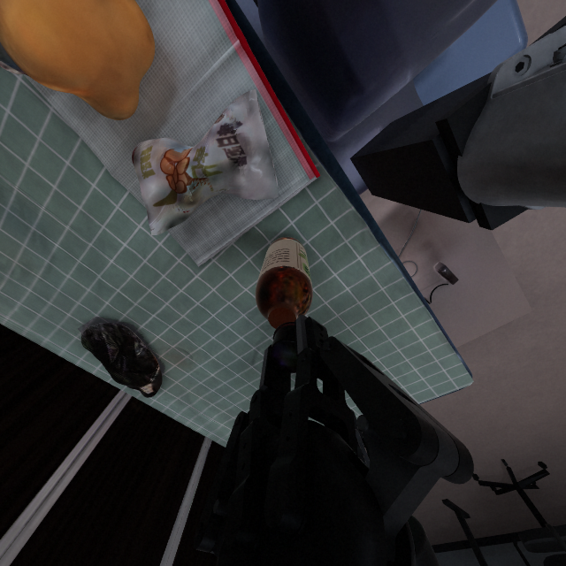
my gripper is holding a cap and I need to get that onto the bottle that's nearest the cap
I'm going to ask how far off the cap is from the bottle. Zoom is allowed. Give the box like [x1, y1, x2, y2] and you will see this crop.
[250, 280, 350, 380]
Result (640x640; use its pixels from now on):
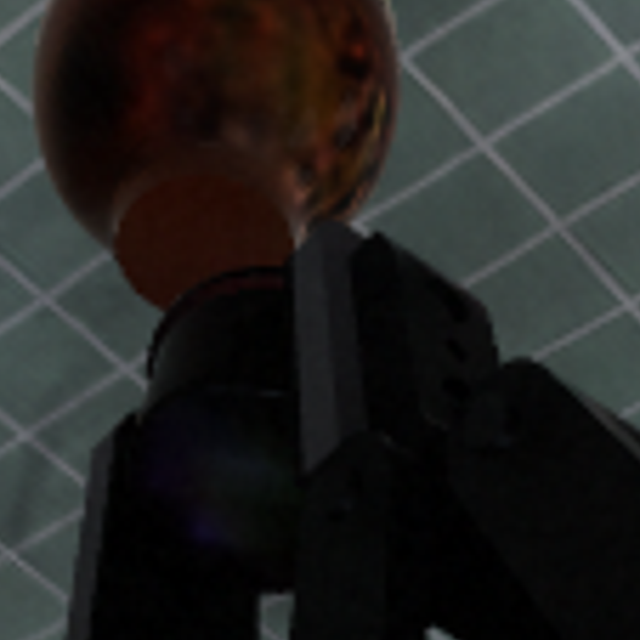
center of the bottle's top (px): [204, 249]
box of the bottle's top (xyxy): [114, 175, 295, 320]
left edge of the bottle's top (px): [113, 246]
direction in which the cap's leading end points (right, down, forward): [0.18, -0.38, 0.91]
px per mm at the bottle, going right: 6.9
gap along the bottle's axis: 29 mm
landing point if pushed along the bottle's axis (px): [278, 237]

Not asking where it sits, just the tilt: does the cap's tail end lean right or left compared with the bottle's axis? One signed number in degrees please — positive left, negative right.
8

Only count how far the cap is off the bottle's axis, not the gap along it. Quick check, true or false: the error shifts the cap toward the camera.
True

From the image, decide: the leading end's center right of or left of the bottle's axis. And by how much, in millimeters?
right, 11 mm

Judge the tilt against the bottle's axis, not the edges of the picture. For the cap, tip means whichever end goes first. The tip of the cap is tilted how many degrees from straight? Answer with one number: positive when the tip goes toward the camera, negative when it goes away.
-6°
